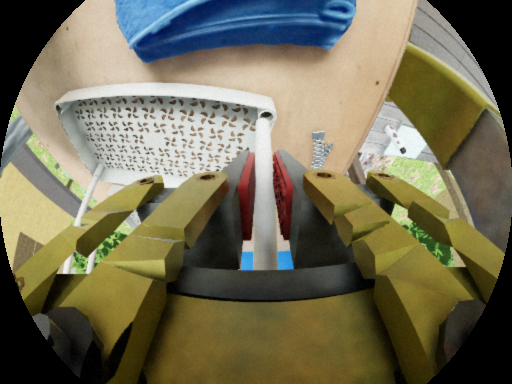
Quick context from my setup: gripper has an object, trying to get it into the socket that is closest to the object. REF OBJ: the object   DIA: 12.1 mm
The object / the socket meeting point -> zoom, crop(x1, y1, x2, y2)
crop(230, 70, 330, 170)
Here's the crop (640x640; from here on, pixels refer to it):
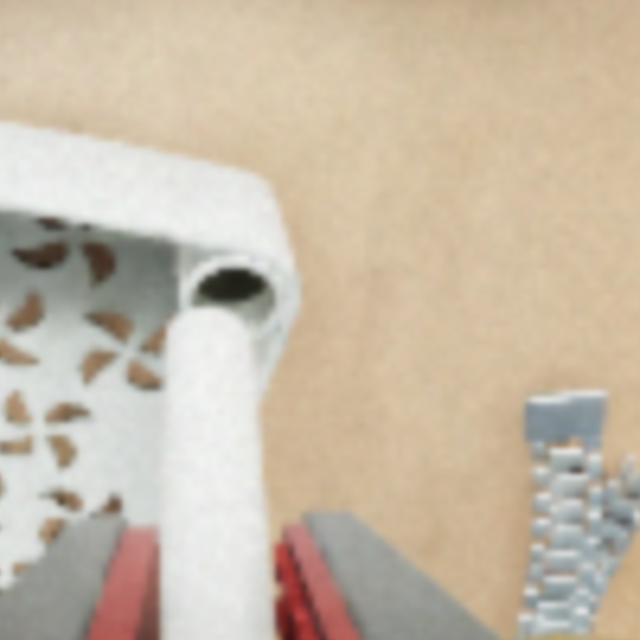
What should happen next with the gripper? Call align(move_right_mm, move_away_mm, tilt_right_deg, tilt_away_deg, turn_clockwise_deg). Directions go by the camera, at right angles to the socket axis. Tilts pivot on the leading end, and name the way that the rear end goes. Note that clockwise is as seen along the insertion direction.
align(4.2, 0.1, 1, 4, 0)
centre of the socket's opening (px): [234, 303]
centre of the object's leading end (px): [208, 342]
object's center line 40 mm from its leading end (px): [214, 526]
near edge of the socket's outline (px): [231, 268]
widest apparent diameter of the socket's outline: 84 px
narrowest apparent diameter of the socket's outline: 67 px
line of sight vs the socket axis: 34°
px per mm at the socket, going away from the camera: 5.5
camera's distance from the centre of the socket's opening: 17.2 cm
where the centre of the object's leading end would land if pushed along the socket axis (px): [205, 305]
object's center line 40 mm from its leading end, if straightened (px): [221, 541]
